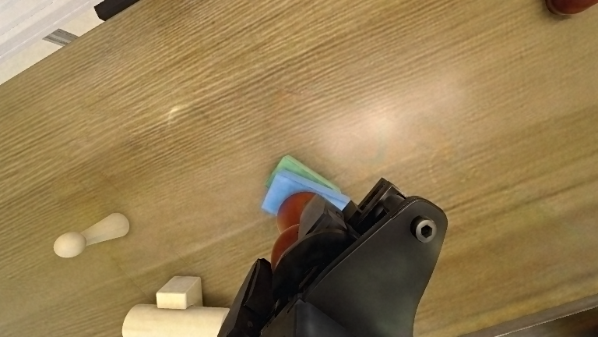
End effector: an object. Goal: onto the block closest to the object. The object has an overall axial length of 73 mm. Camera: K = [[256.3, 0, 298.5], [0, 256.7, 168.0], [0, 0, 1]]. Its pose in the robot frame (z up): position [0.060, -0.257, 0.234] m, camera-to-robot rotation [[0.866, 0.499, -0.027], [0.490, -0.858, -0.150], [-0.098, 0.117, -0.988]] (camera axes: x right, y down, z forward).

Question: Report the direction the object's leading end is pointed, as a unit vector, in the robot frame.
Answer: [-0.06, -0.03, -1.00]
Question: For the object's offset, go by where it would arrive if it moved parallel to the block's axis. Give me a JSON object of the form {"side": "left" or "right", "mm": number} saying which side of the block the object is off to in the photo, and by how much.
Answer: {"side": "right", "mm": 2}
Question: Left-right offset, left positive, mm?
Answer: -2 mm
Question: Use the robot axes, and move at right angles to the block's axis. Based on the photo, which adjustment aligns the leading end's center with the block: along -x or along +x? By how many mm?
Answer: 3 mm -x
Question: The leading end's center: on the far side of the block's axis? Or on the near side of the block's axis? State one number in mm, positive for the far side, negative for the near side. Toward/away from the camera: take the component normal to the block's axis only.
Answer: 6
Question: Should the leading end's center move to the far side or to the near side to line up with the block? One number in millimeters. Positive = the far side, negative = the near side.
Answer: -6
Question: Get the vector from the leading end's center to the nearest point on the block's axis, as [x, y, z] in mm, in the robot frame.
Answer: [-3.4, 5.5, 0.0]
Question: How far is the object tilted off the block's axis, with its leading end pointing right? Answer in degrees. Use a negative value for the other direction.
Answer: -4
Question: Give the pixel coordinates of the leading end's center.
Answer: (305, 219)
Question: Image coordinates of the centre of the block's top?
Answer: (306, 207)
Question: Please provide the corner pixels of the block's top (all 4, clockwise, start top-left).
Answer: (274, 172), (354, 206), (337, 243), (259, 209)
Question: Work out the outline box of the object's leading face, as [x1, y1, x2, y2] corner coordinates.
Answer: [276, 190, 335, 247]
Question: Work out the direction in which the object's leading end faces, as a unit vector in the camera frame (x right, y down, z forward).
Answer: [0.03, -0.12, 0.99]
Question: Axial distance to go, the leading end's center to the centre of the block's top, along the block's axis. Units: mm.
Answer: Unclear at this size: about 0 to 12 mm. A closer look would help.
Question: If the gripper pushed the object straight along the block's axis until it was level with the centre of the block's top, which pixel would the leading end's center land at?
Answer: (306, 216)
